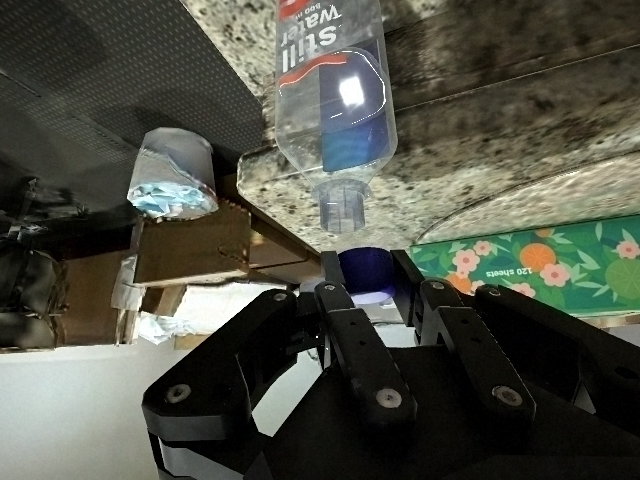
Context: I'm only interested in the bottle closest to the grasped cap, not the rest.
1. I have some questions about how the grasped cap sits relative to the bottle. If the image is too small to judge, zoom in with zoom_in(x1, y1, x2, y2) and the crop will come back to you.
zoom_in(320, 180, 450, 310)
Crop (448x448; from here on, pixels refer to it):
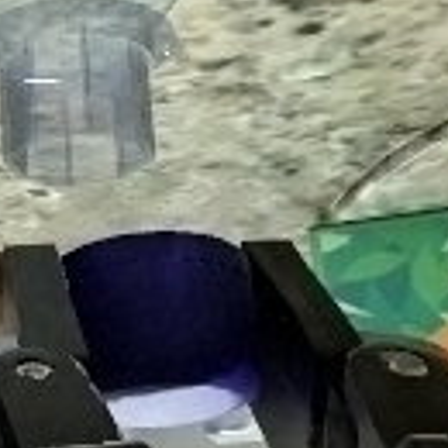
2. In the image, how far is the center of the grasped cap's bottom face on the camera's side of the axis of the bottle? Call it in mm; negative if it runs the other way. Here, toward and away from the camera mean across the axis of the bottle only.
1.3
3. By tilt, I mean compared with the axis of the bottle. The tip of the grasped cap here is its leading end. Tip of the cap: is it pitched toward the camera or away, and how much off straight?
Away, 6°
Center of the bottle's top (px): (79, 159)
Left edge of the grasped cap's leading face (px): (48, 276)
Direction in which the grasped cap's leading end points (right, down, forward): [-0.03, -0.91, 0.42]
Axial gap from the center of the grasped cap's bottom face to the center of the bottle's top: 18.7 mm
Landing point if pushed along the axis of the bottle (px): (138, 152)
